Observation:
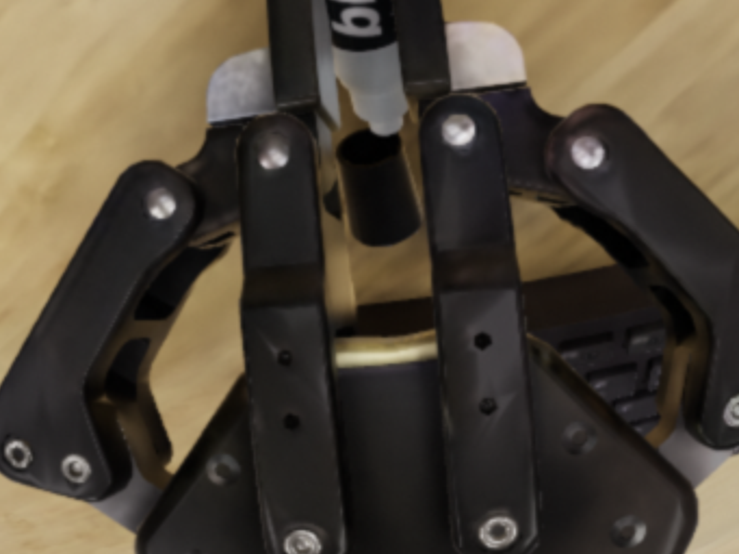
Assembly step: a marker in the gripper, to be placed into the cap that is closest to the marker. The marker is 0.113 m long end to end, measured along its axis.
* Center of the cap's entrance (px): [368, 146]
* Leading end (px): [391, 151]
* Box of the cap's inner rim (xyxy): [340, 129, 396, 165]
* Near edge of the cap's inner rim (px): [372, 164]
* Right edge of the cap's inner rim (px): [396, 140]
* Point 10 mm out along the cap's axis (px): [360, 111]
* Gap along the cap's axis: 5 mm
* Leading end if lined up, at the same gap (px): [364, 130]
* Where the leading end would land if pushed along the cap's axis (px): [395, 167]
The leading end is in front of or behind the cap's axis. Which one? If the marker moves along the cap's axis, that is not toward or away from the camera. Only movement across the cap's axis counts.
In front
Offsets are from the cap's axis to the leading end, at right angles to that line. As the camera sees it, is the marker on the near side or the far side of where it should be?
the near side
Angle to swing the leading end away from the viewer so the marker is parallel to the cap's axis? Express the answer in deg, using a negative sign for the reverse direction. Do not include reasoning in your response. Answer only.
-5
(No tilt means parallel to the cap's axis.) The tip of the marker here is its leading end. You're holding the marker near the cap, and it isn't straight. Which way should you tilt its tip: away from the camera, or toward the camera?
toward
